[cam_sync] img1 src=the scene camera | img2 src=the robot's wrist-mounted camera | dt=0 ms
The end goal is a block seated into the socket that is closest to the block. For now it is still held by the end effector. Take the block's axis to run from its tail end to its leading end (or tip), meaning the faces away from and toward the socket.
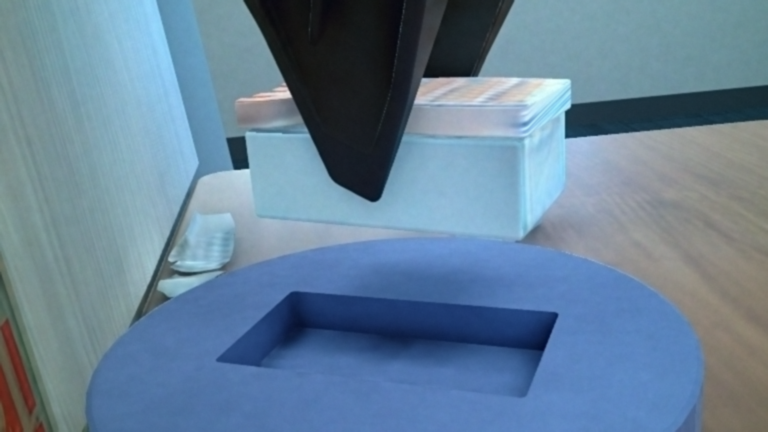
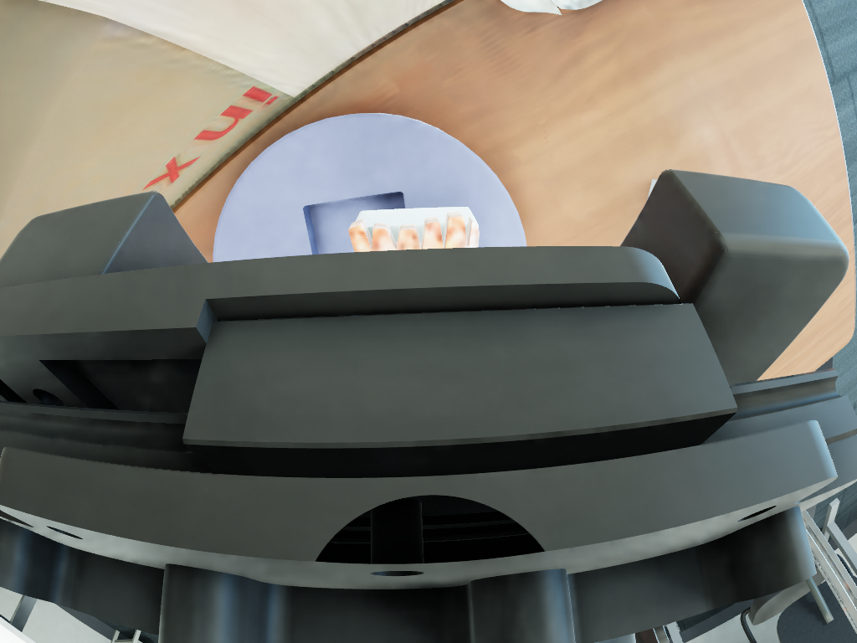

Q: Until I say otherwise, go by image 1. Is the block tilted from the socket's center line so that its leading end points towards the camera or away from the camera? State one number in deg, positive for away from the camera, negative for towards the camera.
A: 0

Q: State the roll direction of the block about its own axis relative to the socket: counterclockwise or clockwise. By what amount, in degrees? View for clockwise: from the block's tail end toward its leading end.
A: clockwise, 5°

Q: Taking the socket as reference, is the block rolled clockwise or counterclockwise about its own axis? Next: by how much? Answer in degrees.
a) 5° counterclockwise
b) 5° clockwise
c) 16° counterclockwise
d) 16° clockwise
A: b

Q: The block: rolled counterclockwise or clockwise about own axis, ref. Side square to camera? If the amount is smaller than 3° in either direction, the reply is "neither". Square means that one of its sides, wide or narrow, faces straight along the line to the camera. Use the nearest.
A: clockwise

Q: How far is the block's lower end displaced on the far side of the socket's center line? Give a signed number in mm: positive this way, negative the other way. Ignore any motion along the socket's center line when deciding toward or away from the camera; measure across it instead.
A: +20

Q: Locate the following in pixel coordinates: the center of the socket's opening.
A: [390, 336]

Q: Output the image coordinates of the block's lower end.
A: [410, 205]

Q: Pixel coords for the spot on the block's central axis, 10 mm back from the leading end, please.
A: [408, 165]

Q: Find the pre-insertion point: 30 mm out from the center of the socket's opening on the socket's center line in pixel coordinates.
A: [380, 213]

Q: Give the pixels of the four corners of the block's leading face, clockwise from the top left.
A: [253, 218], [326, 176], [566, 191], [523, 242]

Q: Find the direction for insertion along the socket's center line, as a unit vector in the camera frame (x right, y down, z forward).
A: [0.08, 0.95, 0.31]

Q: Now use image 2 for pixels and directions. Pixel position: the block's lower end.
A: [417, 299]

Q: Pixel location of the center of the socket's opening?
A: [366, 281]

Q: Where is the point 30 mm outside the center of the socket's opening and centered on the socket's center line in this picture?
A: [359, 313]

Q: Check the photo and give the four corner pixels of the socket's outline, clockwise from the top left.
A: [302, 206], [403, 191], [424, 349], [336, 359]

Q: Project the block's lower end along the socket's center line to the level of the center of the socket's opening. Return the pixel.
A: [416, 274]

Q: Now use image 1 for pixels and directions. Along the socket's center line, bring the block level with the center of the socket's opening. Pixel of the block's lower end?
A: [417, 299]
